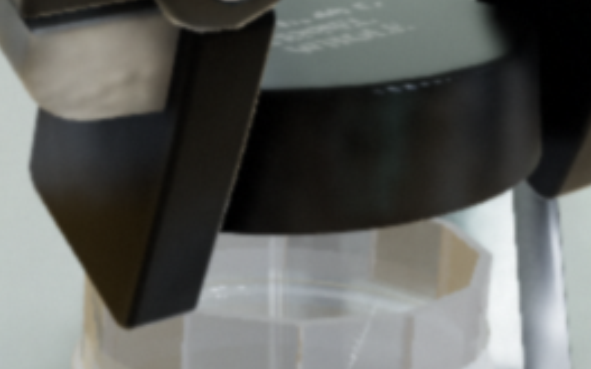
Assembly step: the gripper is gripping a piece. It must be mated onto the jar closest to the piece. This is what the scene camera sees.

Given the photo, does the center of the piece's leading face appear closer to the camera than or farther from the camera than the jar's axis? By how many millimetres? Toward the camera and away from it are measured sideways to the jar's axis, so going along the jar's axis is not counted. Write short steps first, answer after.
Lower end at [316, 155], jar at [293, 248]
Gap along the axis ≈ 8.8 mm
Pushed straight on, it lands at [311, 234]
Its miss has a component of 15.2 px farther from the camera
Scale that way ≈ 3.11 px/mm
Offset = 15.2 / 3.11 = 4.9 mm
So: Farther, 4.9 mm
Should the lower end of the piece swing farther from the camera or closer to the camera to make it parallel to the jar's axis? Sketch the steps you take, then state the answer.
Lower end at [316, 155]
10 mm back along its center line: [311, 62]
If it were straight, that would be at [322, 62]
The difference has a component of 0.8 px closer to the camera
At about 2.02 px/mm, that's 0.8 / 2.02 = 0.4 mm
Its back end leans asin(0.4 / 10) = 2° that way, so its lower end points farther from the camera
So: Closer
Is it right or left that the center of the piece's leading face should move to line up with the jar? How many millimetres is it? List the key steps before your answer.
Lower end at [316, 155], jar at [293, 248]
Gap along the axis ≈ 8.8 mm
Pushed straight on, it lands at [311, 234]
Its miss has a component of 16.5 px right
Scale that way ≈ 9.63 px/mm
Offset = 16.5 / 9.63 = 1.7 mm
So: Left, 1.7 mm
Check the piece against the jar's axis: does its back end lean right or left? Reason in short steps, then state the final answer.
Lower end at [316, 155]
10 mm back along its center line: [311, 62]
If it were straight, that would be at [322, 62]
The difference has a component of 10.2 px left
At about 9.77 px/mm, that's 10.2 / 9.77 = 1.0 mm
Its back end leans asin(1.0 / 10) = 6° that way, so its lower end points right
So: Left
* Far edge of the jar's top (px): [298, 190]
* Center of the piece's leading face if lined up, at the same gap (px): [298, 167]
